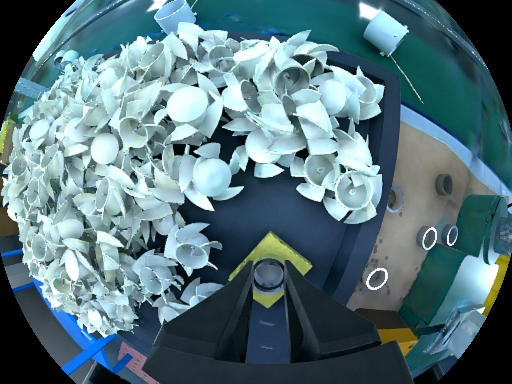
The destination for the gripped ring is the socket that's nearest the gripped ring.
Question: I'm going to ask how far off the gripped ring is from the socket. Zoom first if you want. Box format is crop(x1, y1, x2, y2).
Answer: crop(220, 210, 320, 310)
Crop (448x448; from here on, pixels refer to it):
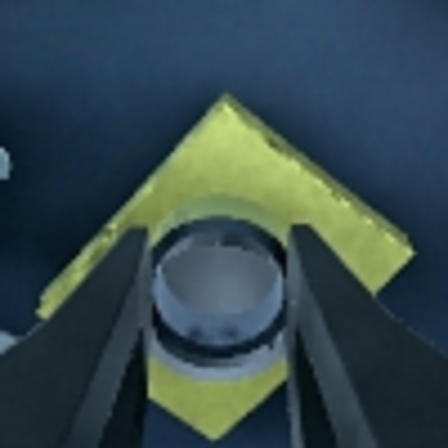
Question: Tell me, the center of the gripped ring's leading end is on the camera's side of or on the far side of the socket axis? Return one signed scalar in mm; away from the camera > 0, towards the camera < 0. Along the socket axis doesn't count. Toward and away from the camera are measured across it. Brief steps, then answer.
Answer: Leading end at [220, 263], socket at [216, 309]
Gap along the axis ≈ 6.1 mm
Pushed straight in, it lands at [222, 248]
Its miss has a component of 61.5 px towards the camera
Scale that way ≈ 5.16 px/mm
Offset = 61.5 / 5.16 = 11.9 mm
So: -11.9
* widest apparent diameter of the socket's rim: 147 px
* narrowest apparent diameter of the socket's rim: 125 px
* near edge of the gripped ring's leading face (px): [228, 194]
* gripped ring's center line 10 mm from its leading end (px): [218, 286]
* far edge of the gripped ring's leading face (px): [212, 327]
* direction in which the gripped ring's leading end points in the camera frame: [0.10, 0.05, 0.99]
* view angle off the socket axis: 28 degrees
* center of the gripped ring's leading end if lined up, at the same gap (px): [214, 326]
